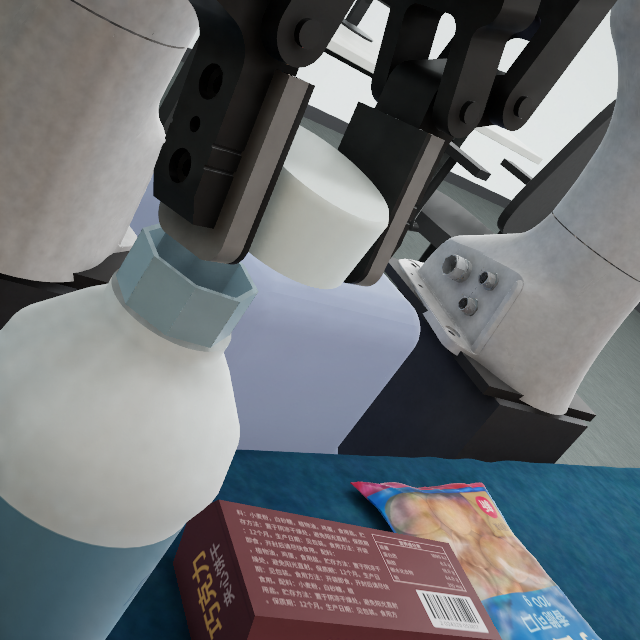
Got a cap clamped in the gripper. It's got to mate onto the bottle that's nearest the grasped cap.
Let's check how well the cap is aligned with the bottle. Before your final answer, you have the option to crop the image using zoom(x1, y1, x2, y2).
zoom(50, 180, 380, 510)
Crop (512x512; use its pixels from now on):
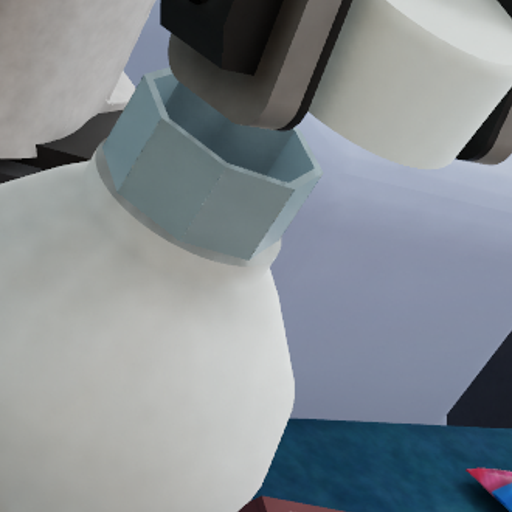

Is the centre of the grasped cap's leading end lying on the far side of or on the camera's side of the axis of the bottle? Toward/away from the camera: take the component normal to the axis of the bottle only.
Camera's side

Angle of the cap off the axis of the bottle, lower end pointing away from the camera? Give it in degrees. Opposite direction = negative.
4

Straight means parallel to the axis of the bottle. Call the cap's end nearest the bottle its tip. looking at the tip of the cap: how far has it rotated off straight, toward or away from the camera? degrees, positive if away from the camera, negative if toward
+4°

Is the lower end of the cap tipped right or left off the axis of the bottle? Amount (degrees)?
Left, 3 degrees

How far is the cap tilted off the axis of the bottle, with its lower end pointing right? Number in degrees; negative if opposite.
-3

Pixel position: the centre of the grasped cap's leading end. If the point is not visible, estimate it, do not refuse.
(351, 78)

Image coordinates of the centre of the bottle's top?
(235, 124)

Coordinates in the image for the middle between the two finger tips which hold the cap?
(359, 81)

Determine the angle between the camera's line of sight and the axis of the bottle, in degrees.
68 degrees

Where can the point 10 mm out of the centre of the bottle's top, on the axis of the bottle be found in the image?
(268, 71)

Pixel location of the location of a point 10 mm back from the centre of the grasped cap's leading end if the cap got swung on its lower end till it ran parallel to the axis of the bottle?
(389, 19)

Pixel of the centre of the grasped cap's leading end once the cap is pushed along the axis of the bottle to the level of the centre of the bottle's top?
(280, 188)

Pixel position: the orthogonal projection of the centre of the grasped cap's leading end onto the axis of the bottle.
(301, 17)
